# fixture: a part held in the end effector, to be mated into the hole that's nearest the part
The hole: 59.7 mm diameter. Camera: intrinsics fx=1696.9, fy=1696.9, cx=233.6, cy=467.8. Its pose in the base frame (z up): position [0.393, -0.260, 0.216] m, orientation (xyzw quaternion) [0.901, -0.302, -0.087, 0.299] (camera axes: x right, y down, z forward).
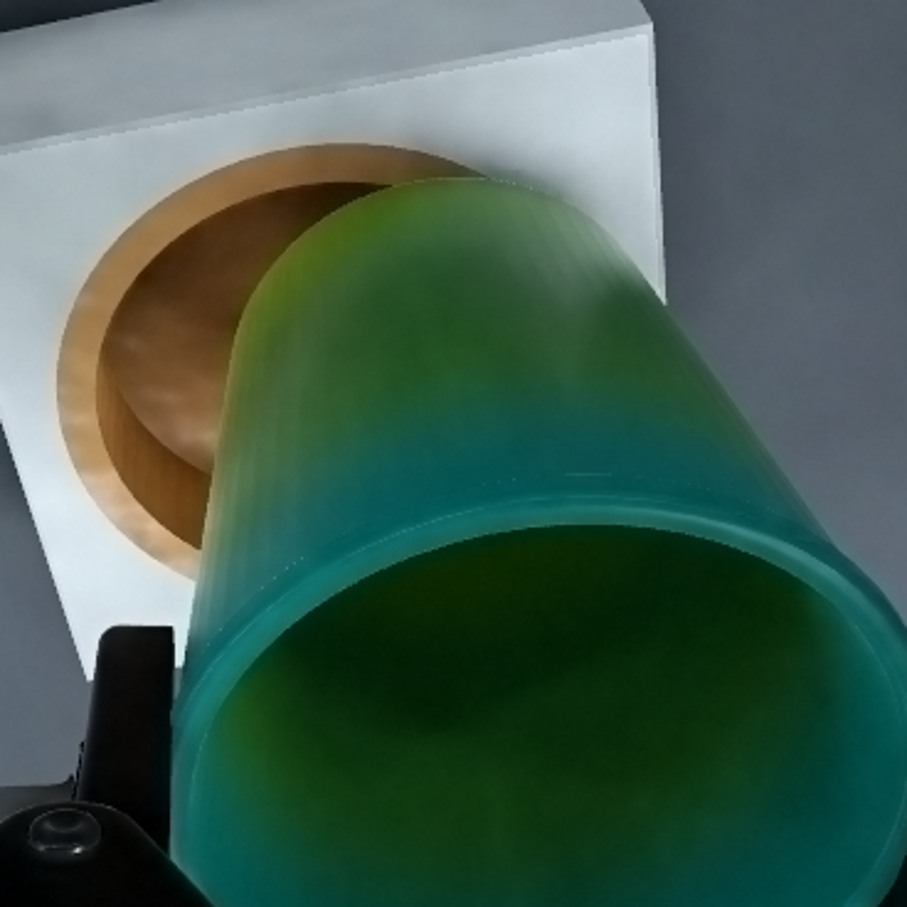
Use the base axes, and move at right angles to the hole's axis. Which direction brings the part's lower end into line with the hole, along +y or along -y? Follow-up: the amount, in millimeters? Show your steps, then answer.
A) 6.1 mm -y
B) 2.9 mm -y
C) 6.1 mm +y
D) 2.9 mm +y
Move right ≈ -13.9 mm, along [0.90, -0.43, 0.00]
Move to the far side ≈ 3.4 mm, along [-0.43, -0.90, 0.00]
y: -13.9 × -0.43 + 3.4 × -0.9 = 2.9 mm
Final answer: D

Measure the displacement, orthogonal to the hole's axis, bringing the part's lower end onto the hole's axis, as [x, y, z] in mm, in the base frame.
[-14.0, 2.9, 0.0]

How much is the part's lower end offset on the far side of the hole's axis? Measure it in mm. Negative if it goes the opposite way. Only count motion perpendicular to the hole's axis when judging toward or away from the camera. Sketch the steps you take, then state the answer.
Leading end at x=442, y=367, hole at x=332, y=397
Gap along the axis ≈ 2.7 mm
Pushed straight in, it lands at x=439, y=355
Its miss has a component of 22.4 px to the near side
Scale that way ≈ 6.67 px/mm
Offset = 22.4 / 6.67 = 3.4 mm
Final answer: -3.4

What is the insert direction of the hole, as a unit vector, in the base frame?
[0.00, 0.00, -1.00]

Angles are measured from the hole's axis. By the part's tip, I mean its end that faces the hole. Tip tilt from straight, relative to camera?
3° away from the camera.

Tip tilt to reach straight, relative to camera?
3° toward the camera.

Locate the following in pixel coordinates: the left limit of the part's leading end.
x=236, y=404

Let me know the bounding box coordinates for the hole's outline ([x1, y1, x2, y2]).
[95, 183, 570, 578]

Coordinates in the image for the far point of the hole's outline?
x=368, y=575

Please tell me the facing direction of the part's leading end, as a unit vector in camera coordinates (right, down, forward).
[-0.01, -0.55, 0.83]

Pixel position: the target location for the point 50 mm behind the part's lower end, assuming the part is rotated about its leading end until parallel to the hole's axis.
x=503, y=642
